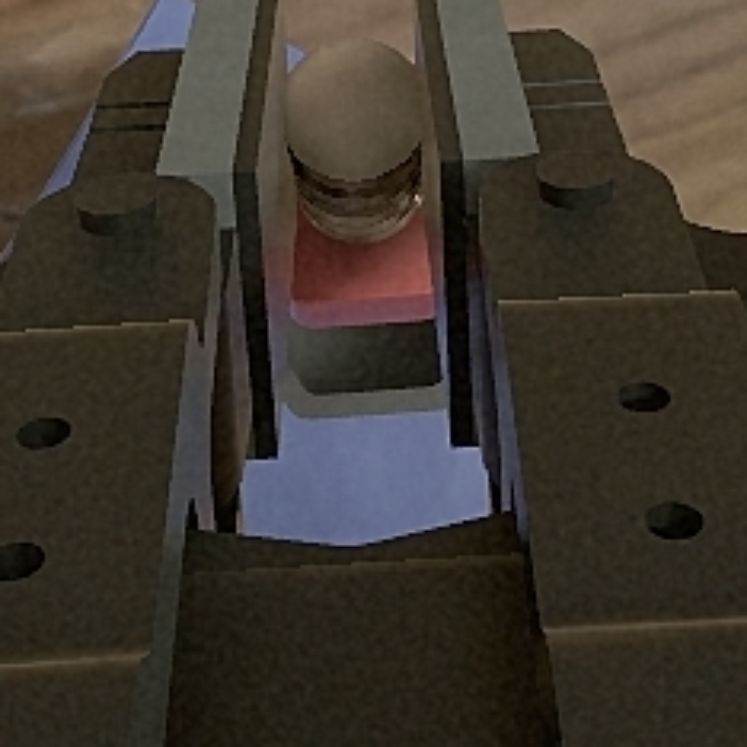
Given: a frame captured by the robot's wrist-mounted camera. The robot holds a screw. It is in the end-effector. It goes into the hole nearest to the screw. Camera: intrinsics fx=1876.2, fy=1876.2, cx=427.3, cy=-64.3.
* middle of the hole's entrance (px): (367, 280)
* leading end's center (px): (362, 213)
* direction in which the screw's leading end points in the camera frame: [-0.01, 0.40, 0.92]
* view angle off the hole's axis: 14°
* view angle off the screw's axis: 15°
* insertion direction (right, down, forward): [0.00, 0.41, 0.91]
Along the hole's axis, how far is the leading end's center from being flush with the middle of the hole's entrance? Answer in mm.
Hard to tell from nearly end-on: about 13 to 34 mm. A side view would help.
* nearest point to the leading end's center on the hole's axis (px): (361, 232)
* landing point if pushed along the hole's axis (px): (368, 262)
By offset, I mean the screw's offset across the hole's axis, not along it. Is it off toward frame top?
Yes
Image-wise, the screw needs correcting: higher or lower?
Lower
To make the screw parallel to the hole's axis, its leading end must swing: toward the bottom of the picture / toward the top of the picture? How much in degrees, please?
down, 1°
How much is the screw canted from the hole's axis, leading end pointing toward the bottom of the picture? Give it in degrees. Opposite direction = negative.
-1
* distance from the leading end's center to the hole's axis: 1.9 mm
